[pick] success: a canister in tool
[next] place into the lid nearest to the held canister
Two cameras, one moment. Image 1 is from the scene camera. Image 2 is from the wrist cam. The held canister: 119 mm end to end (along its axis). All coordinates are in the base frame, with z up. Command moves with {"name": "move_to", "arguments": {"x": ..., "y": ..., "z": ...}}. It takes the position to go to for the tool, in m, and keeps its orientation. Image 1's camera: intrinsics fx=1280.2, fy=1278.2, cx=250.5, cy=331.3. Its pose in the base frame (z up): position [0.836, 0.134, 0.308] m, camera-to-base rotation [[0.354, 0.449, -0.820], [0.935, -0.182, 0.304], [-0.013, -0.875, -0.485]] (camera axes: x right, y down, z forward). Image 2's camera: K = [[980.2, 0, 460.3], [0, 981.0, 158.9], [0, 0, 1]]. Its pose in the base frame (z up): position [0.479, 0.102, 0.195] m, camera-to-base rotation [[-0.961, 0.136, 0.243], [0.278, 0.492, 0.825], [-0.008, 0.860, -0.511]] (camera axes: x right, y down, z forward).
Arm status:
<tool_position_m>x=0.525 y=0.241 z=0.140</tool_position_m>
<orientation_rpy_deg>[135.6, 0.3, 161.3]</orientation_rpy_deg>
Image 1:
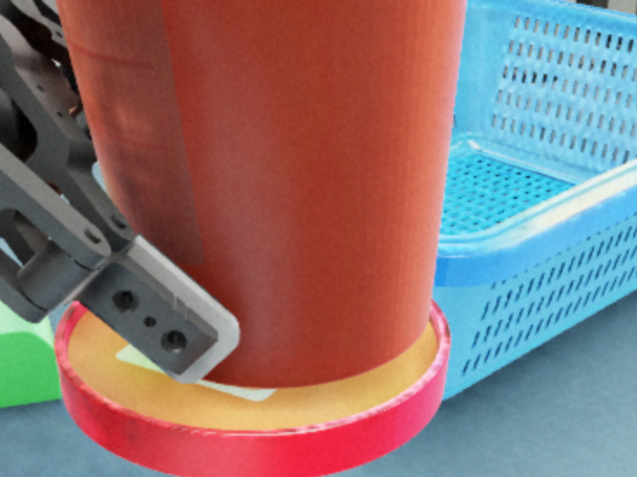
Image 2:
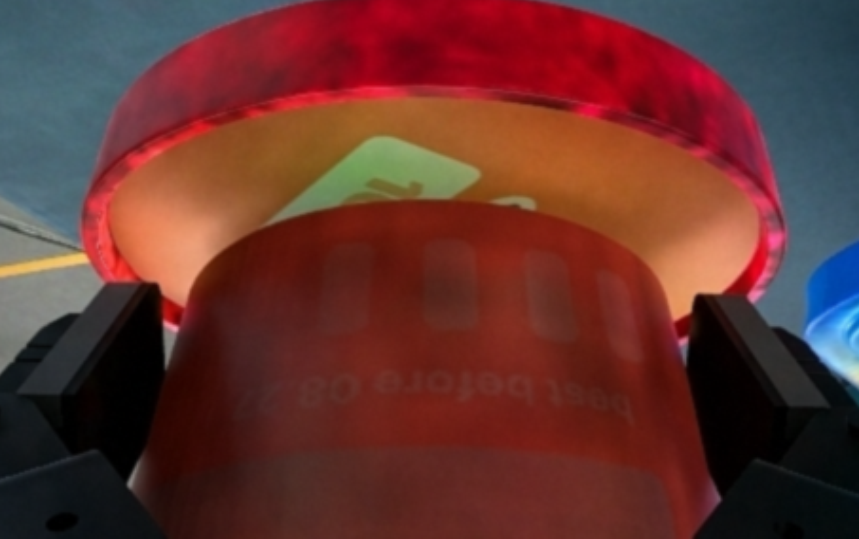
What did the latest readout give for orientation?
[135.6, 0.3, 161.3]
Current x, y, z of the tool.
x=0.525 y=0.241 z=0.140
